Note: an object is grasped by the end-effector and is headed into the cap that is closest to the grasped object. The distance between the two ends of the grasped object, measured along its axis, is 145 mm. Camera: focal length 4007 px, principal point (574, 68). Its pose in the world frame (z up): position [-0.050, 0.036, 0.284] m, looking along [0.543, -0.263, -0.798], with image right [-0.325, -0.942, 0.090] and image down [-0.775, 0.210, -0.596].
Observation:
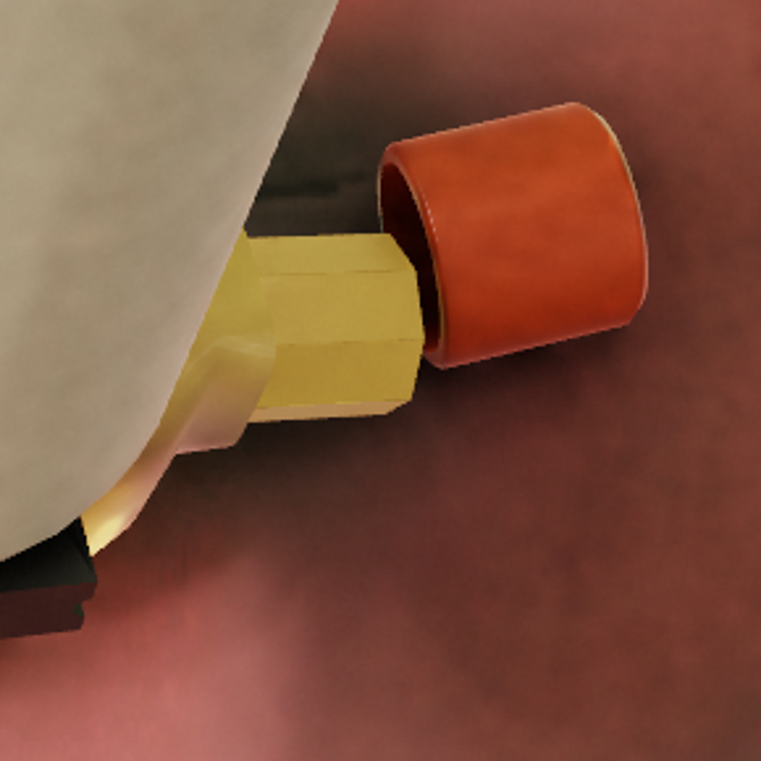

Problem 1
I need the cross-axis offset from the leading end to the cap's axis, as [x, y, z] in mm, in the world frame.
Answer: [6.1, 0.0, -0.2]
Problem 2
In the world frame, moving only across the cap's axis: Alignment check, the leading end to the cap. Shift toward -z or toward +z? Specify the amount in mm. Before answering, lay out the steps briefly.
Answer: Move toward the bottom of the picture ≈ -5.1 mm, along [-0.85, 0.00, -0.52]
Move away from the viewer ≈ 3.4 mm, along [0.52, 0.00, -0.85]
z: -5.1 × -0.52 + 3.4 × -0.85 = -0.2 mm
So: 0.2 mm -z
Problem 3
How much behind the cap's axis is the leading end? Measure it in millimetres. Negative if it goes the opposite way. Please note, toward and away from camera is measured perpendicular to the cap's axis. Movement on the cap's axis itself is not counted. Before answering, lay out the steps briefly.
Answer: Leading end at (386, 324), cap at (409, 258)
Gap along the axis ≈ 4.1 mm
Pushed straight in, it lands at (431, 313)
Its miss has a component of 8.3 px toward the viewer
Scale that way ≈ 2.47 px/mm
Offset = 8.3 / 2.47 = 3.4 mm
So: -3.4
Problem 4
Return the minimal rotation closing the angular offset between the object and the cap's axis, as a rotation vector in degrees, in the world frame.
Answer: [-16, 0, 2]
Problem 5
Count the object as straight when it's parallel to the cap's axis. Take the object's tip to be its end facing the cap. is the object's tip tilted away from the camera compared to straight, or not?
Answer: yes
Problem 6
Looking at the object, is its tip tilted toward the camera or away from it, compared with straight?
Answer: away
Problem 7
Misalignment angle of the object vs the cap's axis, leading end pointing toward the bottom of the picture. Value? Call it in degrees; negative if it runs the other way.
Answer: 10
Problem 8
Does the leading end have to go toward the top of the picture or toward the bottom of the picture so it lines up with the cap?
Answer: Up
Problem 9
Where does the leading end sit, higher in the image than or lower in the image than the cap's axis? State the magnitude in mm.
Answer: 5.1 mm lower
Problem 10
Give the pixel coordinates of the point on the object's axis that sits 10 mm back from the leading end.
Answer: (280, 328)
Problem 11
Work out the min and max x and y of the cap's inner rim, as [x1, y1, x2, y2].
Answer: [380, 161, 440, 353]
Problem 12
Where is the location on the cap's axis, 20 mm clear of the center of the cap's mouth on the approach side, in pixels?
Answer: (190, 309)
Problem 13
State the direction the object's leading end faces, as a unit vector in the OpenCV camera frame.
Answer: [0.89, -0.01, 0.45]
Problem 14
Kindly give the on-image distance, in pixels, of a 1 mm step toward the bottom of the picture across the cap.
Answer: 11.4
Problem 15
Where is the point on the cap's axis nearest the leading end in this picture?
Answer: (365, 268)
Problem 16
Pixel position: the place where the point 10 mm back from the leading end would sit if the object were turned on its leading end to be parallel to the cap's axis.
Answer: (276, 350)
